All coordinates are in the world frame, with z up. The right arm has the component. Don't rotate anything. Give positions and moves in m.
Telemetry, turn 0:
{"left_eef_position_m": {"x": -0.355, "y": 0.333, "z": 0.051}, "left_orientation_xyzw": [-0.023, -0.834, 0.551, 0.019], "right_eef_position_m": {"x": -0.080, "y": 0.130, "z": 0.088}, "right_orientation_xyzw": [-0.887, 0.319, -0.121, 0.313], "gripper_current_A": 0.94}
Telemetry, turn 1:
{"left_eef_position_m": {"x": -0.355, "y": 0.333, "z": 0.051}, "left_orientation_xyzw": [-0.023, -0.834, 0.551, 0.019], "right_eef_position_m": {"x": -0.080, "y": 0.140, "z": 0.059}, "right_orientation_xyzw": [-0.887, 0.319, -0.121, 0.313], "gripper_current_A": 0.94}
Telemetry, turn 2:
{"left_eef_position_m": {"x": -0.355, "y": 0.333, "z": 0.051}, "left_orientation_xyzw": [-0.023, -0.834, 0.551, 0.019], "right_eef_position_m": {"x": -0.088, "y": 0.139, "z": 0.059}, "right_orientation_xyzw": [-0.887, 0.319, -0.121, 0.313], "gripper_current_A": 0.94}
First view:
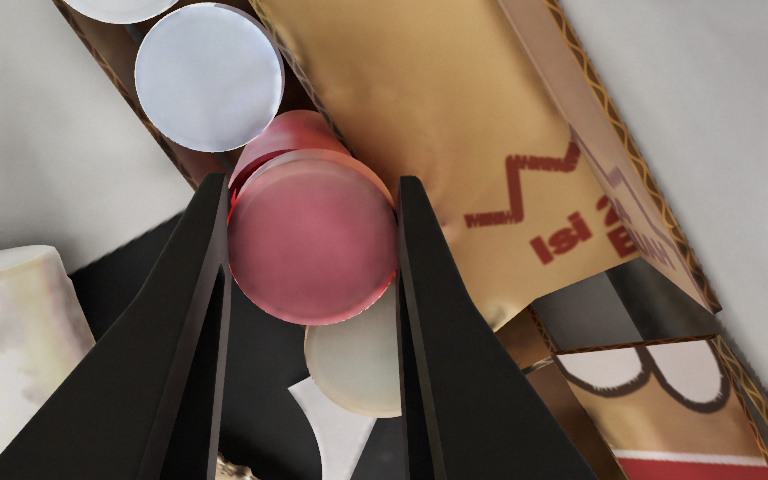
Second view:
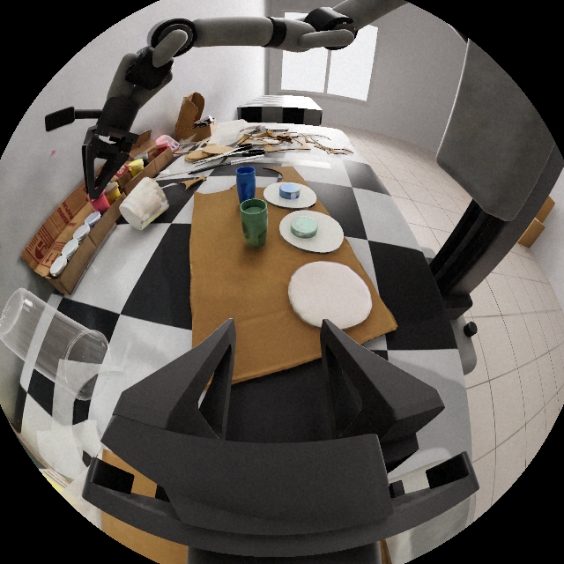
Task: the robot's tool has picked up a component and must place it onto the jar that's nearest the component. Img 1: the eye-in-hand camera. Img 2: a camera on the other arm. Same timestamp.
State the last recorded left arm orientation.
[-0.023, -0.834, 0.551, 0.019]

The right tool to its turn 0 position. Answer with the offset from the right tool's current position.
{"x": 0.008, "y": -0.009, "z": 0.029}
